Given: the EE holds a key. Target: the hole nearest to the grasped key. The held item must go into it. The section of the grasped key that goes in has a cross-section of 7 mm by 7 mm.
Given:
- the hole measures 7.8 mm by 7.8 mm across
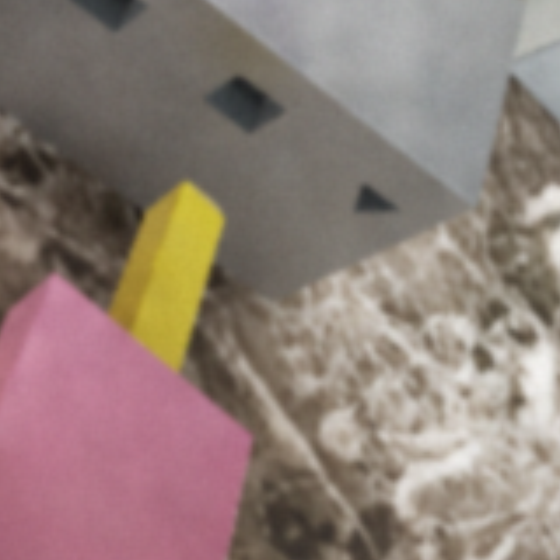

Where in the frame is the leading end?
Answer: x=189, y=201

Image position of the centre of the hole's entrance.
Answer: x=244, y=104

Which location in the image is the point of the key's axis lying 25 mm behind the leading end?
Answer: x=145, y=335

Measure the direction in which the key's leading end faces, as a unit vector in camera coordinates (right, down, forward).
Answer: [0.19, -0.50, 0.85]

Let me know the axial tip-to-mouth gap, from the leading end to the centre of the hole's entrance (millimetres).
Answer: 12.9 mm

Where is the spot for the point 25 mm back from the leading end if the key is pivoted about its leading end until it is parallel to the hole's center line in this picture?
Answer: x=120, y=375

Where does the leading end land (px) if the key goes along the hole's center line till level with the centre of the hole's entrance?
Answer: x=220, y=123

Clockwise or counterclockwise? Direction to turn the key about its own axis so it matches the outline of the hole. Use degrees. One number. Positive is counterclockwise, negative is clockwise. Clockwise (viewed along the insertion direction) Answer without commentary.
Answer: 1

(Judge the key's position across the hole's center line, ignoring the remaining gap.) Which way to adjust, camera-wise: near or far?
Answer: Near.

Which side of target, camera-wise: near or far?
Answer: Far.

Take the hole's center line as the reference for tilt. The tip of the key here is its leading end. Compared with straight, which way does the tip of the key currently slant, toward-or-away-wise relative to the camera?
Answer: Away from the camera

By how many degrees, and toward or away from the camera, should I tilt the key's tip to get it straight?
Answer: 19 degrees, toward the camera.

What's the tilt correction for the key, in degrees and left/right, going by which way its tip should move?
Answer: 2° right

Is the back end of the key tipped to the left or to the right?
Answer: right

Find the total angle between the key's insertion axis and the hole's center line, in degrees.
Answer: 19°
